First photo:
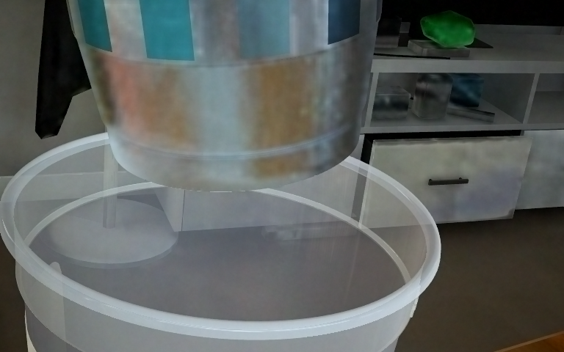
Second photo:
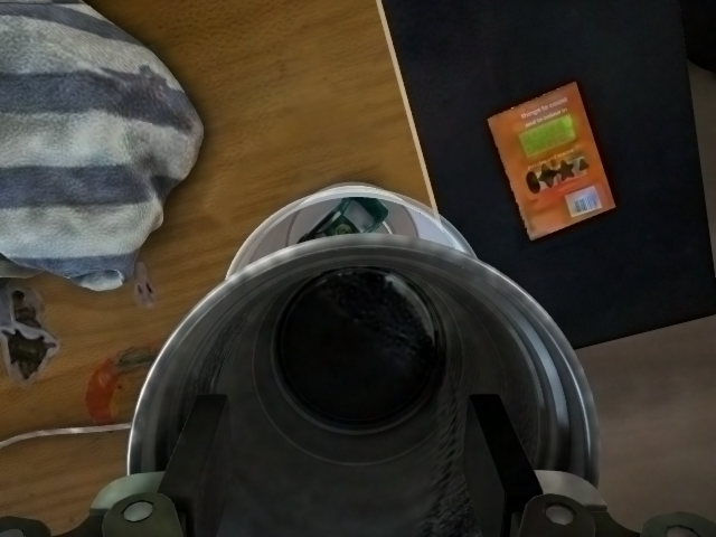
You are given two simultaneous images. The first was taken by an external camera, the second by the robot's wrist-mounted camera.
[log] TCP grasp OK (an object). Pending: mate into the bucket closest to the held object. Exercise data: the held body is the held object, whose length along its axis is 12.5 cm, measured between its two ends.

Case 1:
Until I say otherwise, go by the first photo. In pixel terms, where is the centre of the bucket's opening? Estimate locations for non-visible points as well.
(225, 202)
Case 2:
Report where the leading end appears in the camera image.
(236, 139)
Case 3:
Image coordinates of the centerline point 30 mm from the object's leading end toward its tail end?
(227, 26)
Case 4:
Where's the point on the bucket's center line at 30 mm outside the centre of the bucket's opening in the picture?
(236, 97)
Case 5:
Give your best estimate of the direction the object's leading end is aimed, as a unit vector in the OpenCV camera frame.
[0.05, 0.90, 0.43]
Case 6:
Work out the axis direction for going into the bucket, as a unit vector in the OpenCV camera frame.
[-0.12, 0.91, 0.40]
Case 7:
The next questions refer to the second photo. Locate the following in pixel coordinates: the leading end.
(357, 343)
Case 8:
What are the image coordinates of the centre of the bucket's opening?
(355, 324)
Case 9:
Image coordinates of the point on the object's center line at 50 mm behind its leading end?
(360, 375)
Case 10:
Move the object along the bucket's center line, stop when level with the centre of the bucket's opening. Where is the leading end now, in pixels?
(356, 327)
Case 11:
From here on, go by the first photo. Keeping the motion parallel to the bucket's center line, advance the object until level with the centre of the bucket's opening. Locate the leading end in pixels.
(230, 201)
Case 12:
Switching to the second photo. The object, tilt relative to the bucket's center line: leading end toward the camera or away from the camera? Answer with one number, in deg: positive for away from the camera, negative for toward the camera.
10
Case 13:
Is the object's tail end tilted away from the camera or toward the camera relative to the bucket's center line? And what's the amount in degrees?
Toward, 10 deg
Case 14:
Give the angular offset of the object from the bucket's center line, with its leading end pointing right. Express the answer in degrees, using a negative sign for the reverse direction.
-1
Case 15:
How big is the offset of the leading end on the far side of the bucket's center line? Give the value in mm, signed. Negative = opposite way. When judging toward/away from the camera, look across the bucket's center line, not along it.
1
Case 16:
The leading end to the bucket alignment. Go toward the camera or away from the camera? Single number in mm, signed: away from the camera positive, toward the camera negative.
-1
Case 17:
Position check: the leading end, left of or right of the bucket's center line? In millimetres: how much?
Right, 1 mm
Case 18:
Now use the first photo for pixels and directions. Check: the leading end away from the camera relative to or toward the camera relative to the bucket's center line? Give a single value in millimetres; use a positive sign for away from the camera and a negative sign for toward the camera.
1
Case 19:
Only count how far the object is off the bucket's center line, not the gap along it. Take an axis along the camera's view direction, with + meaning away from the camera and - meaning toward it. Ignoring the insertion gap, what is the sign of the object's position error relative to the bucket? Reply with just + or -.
+
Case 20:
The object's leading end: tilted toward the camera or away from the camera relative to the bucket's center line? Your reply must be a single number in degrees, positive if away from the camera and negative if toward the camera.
1
